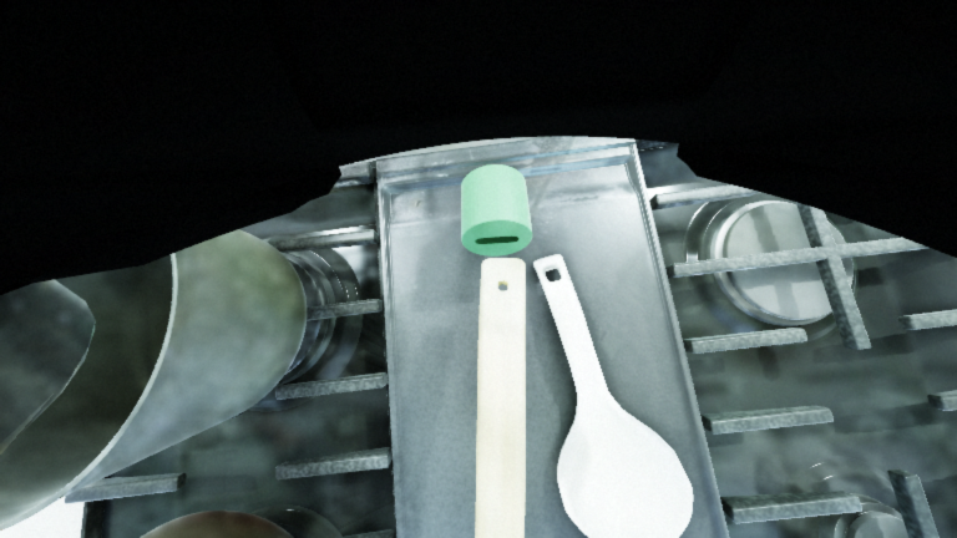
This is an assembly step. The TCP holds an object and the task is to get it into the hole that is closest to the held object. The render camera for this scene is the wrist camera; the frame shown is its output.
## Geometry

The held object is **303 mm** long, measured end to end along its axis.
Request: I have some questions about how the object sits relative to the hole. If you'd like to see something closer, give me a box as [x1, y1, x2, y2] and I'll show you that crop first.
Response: [420, 120, 690, 390]
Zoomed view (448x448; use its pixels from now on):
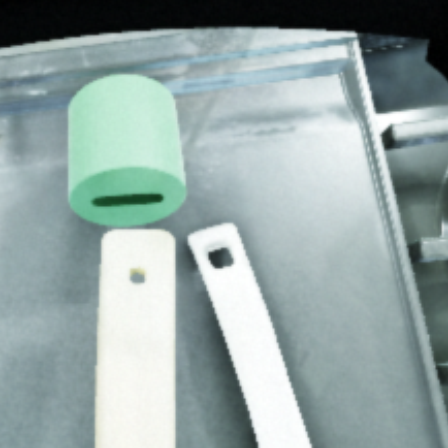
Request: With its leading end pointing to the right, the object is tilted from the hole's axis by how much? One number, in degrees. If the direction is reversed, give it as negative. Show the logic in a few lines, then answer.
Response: Leading end at (138, 232)
50 mm back along its center line: (137, 371)
If it were straight, that would be at (149, 371)
The difference has a component of 11.3 px to the left
At about 3.1 px/mm, that's 11.3 / 3.1 = 3.6 mm
Its rear end leans asin(3.6 / 50) = 4° that way, so its leading end points to the right
Final answer: 4
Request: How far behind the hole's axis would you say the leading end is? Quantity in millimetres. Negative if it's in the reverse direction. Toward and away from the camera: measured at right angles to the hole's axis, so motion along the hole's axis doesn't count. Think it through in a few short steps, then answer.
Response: Leading end at (138, 232), hole at (127, 199)
Gap along the axis ≈ 17.8 mm
Pushed straight in, it lands at (134, 191)
Its miss has a component of 8.3 px toward the viewer
Scale that way ≈ 1.32 px/mm
Offset = 8.3 / 1.32 = 6.3 mm
Final answer: -6.3
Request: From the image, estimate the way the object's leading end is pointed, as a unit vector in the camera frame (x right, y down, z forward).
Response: [0.04, -0.92, 0.40]
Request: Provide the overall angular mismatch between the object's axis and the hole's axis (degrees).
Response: 4°
